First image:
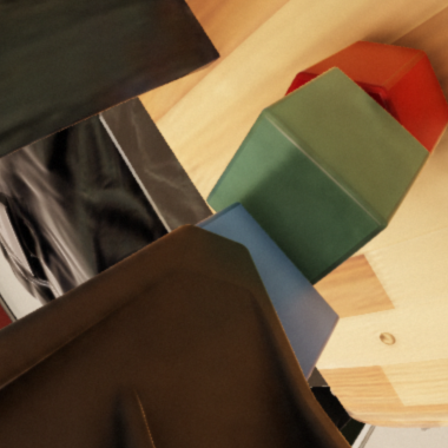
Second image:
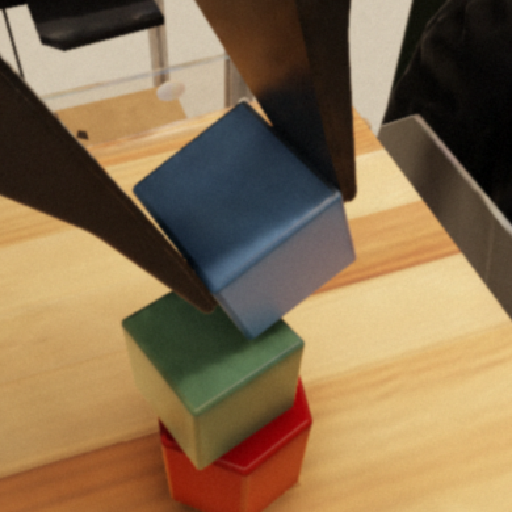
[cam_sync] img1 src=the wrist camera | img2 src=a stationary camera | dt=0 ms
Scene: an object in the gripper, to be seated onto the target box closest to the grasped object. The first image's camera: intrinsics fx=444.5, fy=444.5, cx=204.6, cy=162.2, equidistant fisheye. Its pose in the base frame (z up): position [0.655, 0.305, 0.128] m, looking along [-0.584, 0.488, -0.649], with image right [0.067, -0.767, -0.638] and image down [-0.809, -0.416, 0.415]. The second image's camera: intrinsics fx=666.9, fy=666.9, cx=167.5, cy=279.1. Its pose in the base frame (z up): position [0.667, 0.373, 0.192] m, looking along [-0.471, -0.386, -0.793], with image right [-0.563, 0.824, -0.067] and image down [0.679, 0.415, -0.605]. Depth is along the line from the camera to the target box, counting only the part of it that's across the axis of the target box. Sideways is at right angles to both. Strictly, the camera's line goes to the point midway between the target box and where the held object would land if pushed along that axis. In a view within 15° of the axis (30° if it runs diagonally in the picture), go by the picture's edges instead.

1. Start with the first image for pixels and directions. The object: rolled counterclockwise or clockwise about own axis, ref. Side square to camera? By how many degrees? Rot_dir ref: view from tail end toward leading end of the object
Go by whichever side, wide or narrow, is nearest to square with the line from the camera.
Clockwise, 6°

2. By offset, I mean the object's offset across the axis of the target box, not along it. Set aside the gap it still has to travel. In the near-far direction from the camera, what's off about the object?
It's too far from the camera.

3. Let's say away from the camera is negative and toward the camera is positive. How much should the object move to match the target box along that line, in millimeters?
+18.5 mm

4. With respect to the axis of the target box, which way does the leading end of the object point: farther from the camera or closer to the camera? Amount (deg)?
Farther, 21°

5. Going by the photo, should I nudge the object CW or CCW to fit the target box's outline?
Nudge it 4° CCW.

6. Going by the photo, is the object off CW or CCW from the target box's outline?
It's off 4° CW.
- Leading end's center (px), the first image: (243, 296)
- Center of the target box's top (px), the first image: (283, 213)
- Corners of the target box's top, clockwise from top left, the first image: (261, 106), (389, 228), (298, 298), (201, 201)
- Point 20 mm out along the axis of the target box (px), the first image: (215, 276)
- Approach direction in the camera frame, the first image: [0.64, -0.42, 0.65]
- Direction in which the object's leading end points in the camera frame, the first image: [0.49, -0.17, 0.86]
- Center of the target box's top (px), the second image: (210, 330)
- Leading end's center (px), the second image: (262, 252)
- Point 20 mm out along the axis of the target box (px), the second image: (209, 273)
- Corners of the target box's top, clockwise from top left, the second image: (117, 319), (224, 256), (308, 341), (194, 417)
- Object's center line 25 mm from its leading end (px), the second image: (232, 196)
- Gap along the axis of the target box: 6.7 mm
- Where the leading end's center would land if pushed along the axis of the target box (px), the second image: (260, 271)
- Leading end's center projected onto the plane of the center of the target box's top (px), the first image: (261, 277)

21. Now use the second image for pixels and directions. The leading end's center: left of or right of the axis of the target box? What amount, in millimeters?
Right, 10.6 mm

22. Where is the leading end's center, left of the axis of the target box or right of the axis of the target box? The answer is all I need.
Right
